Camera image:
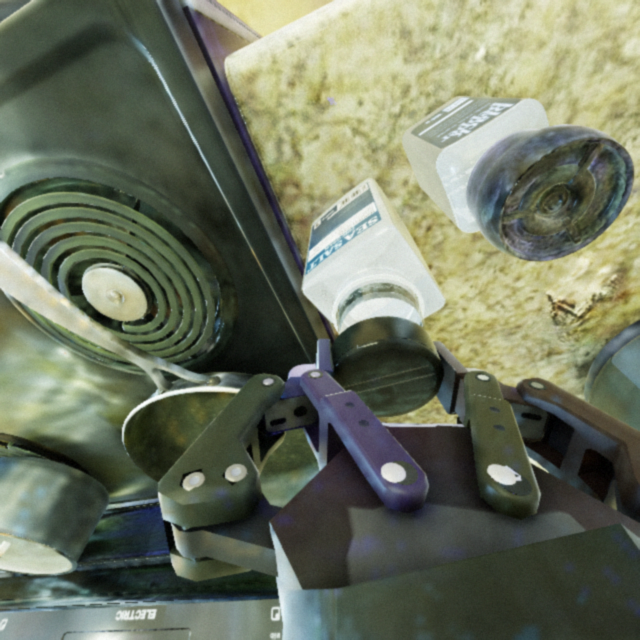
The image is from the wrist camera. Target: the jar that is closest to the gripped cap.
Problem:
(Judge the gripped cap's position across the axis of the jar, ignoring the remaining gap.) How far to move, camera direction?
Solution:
2.3 mm toward the camera.
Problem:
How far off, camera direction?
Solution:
2.3 mm too far from the camera.
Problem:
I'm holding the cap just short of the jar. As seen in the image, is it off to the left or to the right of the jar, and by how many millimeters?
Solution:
To the left, 2.7 mm
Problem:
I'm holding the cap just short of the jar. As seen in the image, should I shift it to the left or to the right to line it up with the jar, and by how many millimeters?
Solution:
To the right, 2.7 mm
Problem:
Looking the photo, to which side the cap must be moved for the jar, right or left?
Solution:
Right
